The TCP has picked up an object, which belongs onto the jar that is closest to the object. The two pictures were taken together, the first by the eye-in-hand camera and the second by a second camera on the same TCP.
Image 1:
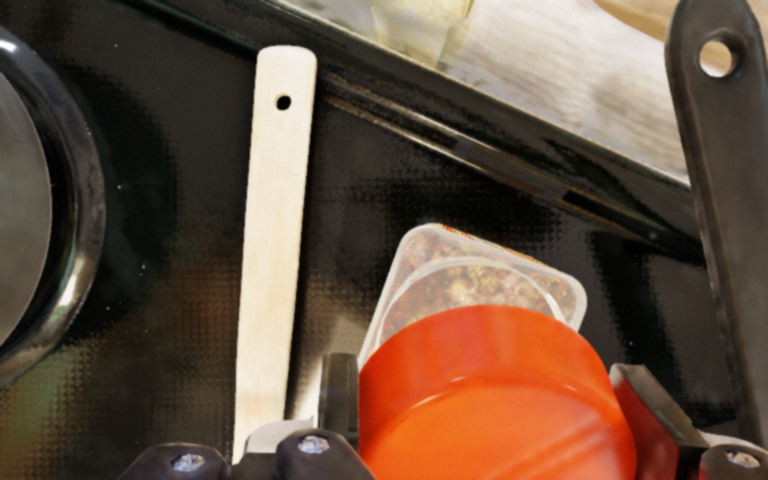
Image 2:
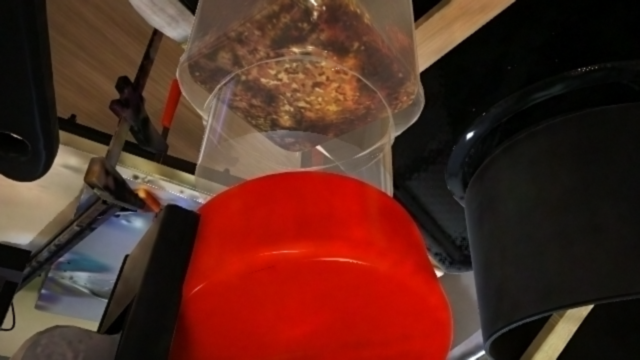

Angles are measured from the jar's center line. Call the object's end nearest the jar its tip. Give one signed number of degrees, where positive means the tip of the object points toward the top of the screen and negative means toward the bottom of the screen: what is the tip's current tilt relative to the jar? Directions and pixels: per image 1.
25
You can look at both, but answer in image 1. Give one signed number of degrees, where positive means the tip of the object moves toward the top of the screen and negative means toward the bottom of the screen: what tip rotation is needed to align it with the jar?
-25
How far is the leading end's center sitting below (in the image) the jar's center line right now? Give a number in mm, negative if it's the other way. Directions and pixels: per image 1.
+5.4
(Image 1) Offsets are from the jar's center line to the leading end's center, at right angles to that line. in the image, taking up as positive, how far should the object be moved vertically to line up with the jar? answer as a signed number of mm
+5.4 mm
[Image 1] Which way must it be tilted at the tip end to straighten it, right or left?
right
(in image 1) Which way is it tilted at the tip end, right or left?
left
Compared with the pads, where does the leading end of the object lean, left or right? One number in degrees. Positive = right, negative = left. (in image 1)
-1
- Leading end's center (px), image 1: (479, 414)
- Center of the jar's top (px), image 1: (473, 365)
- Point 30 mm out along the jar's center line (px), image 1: (480, 394)
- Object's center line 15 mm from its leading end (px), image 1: (489, 463)
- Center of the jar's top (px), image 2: (294, 193)
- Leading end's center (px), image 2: (298, 279)
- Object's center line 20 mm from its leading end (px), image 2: (307, 355)
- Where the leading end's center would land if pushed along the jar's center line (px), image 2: (305, 184)
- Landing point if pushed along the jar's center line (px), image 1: (473, 387)
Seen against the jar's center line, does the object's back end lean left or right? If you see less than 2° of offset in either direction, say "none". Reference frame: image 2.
Right
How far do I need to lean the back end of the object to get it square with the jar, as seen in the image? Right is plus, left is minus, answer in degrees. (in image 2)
-7°
